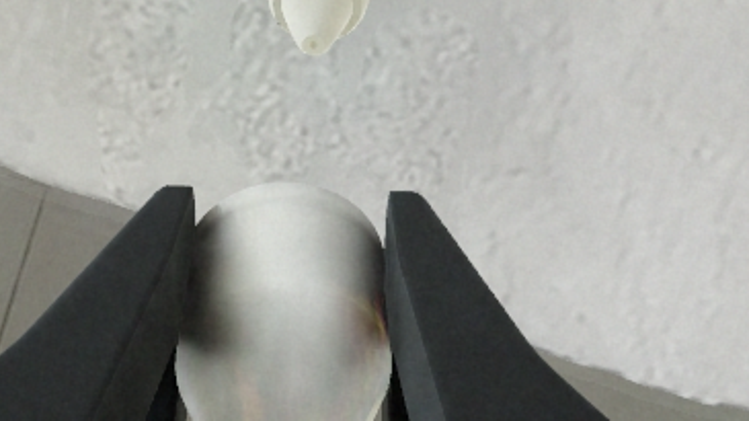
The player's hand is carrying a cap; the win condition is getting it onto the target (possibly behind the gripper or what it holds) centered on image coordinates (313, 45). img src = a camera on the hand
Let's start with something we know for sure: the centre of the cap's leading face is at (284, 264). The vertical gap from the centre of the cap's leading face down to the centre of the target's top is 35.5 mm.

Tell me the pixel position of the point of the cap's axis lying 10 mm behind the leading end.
(284, 334)
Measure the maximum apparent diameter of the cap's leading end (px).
201
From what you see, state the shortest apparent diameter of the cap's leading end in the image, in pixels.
164
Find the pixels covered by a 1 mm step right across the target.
8.2
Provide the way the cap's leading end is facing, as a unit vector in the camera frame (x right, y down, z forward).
[-0.05, -0.40, 0.91]
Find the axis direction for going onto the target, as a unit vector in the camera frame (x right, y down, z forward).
[0.05, -0.49, 0.87]
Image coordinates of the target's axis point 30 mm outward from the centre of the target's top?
(288, 208)
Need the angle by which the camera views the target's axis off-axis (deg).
33
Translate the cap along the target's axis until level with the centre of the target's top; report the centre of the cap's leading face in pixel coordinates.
(314, 61)
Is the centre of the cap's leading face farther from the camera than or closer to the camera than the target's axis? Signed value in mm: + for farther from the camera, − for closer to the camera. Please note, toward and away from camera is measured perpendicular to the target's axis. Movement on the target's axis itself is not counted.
+2.3
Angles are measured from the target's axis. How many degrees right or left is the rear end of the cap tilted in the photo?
5° right.
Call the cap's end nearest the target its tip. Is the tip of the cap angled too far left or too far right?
Too far left
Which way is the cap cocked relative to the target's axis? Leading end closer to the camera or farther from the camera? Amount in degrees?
7° farther
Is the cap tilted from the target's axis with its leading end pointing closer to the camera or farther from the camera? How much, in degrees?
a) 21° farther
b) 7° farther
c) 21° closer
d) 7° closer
b
